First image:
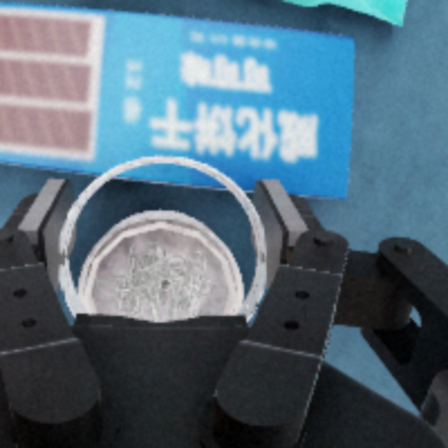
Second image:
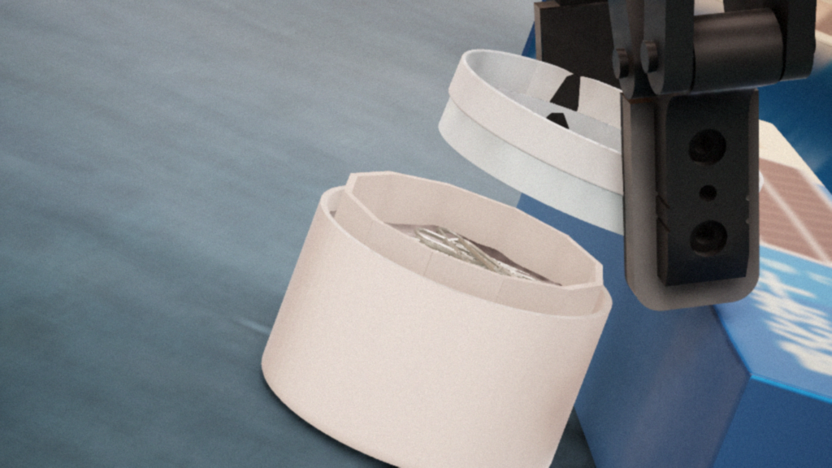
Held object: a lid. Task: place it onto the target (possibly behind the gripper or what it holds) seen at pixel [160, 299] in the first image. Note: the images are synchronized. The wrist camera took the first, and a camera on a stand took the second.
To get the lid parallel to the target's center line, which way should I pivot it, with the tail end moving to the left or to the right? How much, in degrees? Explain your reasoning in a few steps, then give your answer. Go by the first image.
Leading end at (162, 257)
10 mm back along its center line: (162, 260)
If it were straight, that would be at (163, 262)
The difference has a component of 0.2 px to the left
At about 3.59 px/mm, that's 0.2 / 3.59 = 0.1 mm
Its tail end leans asin(0.1 / 10) = 1° that way, so its leading end points to the right
Answer: right, 1°

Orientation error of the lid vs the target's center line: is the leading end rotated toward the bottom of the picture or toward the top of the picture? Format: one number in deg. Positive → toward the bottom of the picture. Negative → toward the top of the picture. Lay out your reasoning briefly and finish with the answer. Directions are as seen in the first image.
Leading end at (162, 257)
10 mm back along its center line: (162, 260)
If it were straight, that would be at (163, 262)
The difference has a component of 1.3 px toward the top of the picture
At about 3.5 px/mm, that's 1.3 / 3.5 = 0.4 mm
Its tail end leans asin(0.4 / 10) = 2° that way, so its leading end points toward the bottom of the picture
Answer: 2

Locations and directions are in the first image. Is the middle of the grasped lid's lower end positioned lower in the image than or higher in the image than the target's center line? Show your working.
Leading end at (162, 257), target at (160, 299)
Gap along the axis ≈ 13.8 mm
Pushed straight on, it lands at (162, 251)
Its miss has a component of 47.9 px toward the top of the picture
Scale that way ≈ 2.96 px/mm
Offset = 47.9 / 2.96 = 16.2 mm
Answer: higher
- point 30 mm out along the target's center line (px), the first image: (160, 323)
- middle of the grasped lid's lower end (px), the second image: (584, 183)
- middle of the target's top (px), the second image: (475, 228)
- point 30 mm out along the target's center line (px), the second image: (533, 75)
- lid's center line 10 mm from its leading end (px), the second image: (606, 133)
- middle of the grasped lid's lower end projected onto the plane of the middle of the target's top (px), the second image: (557, 252)

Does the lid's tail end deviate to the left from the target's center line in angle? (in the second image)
no

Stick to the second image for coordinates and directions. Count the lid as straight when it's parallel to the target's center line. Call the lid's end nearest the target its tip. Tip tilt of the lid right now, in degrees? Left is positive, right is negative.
+2°
